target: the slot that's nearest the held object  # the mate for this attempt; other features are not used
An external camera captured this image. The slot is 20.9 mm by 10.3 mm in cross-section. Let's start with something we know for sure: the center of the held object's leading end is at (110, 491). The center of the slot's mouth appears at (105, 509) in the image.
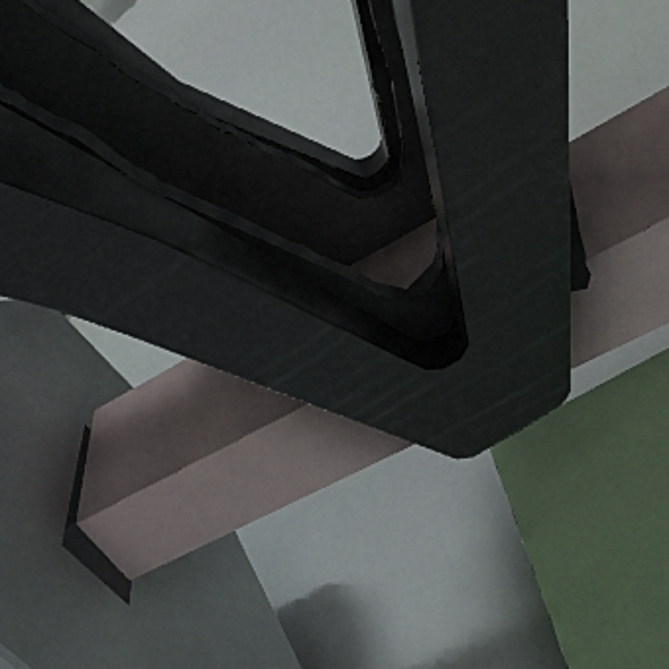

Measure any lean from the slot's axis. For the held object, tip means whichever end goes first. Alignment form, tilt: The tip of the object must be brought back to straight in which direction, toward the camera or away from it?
The tip must be brought back 3° away from the camera.
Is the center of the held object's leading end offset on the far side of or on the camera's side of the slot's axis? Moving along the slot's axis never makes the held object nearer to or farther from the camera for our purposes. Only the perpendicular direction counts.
camera's side
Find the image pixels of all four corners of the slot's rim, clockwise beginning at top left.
(84, 423), (142, 479), (129, 606), (61, 545)
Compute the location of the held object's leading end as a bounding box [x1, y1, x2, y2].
[75, 410, 139, 581]
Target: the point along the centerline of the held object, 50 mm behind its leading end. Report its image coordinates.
(565, 252)
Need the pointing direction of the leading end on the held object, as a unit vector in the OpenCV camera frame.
[-0.81, 0.45, 0.38]
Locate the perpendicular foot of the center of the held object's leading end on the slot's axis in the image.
(121, 499)
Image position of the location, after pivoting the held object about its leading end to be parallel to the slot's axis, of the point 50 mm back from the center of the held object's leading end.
(544, 218)
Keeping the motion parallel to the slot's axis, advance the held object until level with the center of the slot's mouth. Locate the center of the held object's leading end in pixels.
(94, 501)
